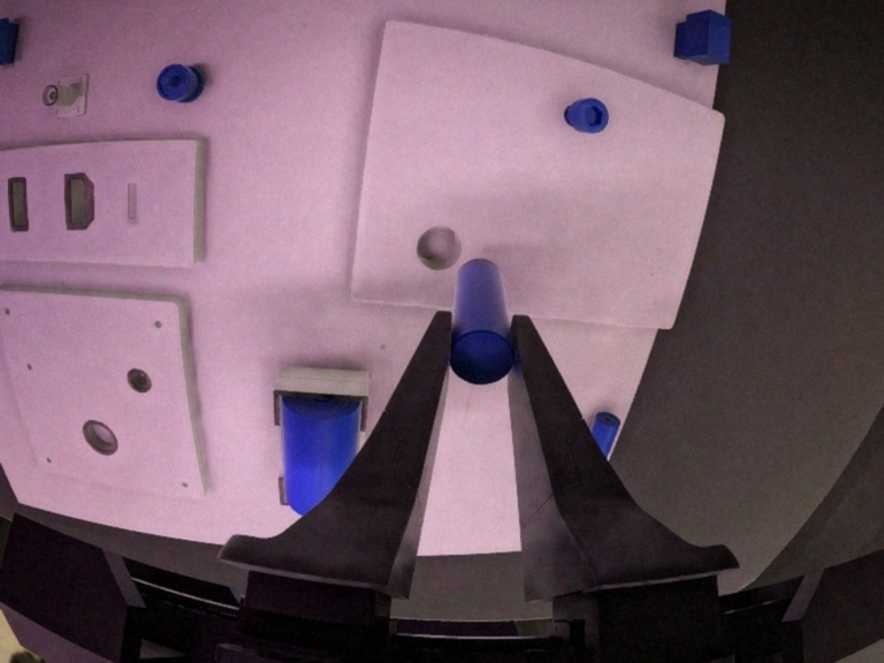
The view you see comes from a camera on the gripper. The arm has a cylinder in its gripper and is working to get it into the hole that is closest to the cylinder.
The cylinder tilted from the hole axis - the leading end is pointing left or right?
Right
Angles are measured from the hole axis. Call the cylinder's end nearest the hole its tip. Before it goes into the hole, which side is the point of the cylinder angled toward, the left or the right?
It's angled toward the right.
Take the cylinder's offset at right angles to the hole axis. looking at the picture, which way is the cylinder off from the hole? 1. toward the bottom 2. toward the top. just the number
1
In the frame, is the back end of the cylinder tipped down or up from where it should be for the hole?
down
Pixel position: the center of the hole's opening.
[439, 248]
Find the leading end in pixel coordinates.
[479, 280]
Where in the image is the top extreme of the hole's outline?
[439, 226]
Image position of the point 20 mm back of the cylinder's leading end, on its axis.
[479, 305]
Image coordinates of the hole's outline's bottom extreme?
[439, 270]
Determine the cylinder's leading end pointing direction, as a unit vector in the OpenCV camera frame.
[0.07, -0.49, 0.87]
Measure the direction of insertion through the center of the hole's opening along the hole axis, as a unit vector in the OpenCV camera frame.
[-0.15, -0.41, 0.90]
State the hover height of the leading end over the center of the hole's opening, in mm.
20
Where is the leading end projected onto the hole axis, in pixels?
[448, 262]
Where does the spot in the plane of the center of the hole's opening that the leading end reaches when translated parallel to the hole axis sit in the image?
[467, 264]
